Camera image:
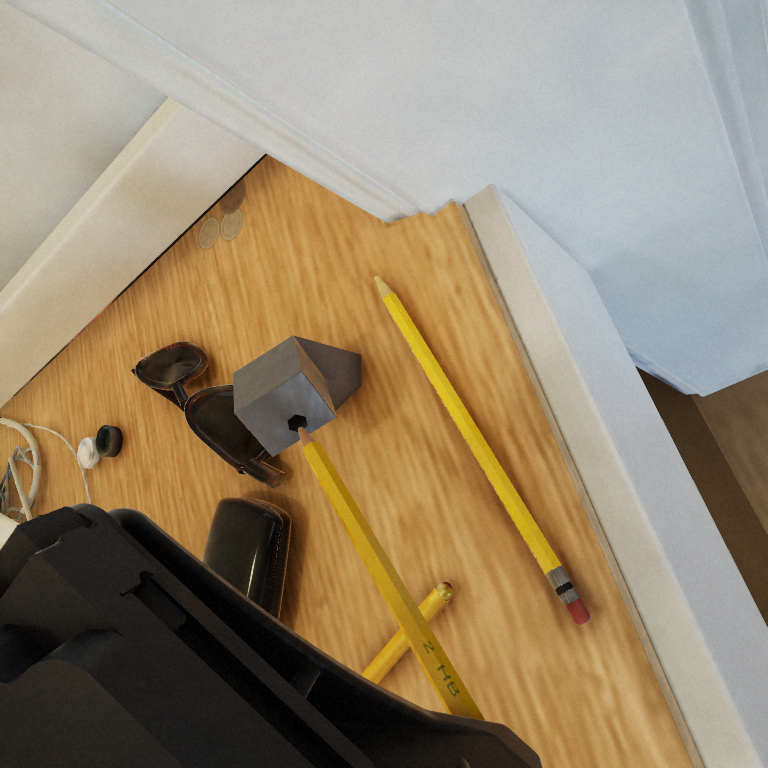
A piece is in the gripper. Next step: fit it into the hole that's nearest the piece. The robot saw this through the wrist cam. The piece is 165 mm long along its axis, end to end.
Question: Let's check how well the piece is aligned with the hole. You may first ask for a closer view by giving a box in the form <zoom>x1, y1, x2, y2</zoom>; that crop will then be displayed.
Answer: <zoom>270, 390, 370, 490</zoom>
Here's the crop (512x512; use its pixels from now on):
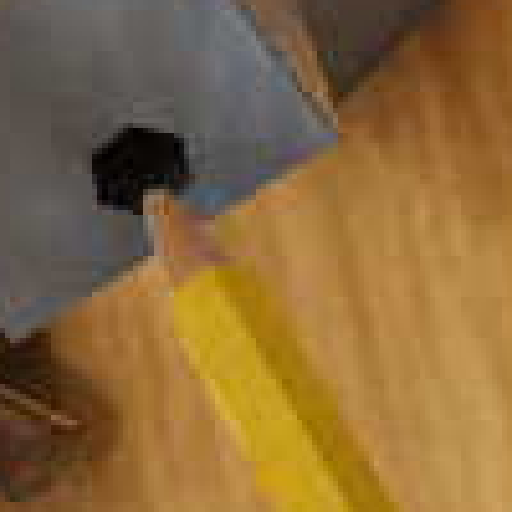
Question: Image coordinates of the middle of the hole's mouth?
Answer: [140, 171]
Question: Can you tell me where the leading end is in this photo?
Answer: [147, 185]
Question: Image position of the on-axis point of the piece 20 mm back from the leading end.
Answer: [241, 347]
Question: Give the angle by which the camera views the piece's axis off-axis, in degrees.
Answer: 43
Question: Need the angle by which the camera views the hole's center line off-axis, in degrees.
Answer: 31
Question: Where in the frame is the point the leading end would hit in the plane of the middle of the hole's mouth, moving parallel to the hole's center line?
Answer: [144, 170]
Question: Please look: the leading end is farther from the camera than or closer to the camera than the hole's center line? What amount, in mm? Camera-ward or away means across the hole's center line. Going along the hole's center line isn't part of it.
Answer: 0.0 mm
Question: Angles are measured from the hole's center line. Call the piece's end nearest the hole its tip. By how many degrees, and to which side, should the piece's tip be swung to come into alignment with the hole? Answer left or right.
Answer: 12 degrees, right
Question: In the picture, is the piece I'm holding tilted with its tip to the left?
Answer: Yes
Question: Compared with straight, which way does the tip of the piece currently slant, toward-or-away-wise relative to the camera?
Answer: Toward the camera
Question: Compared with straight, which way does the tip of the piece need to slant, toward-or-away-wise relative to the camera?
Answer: Away from the camera
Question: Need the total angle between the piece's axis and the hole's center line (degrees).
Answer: 16
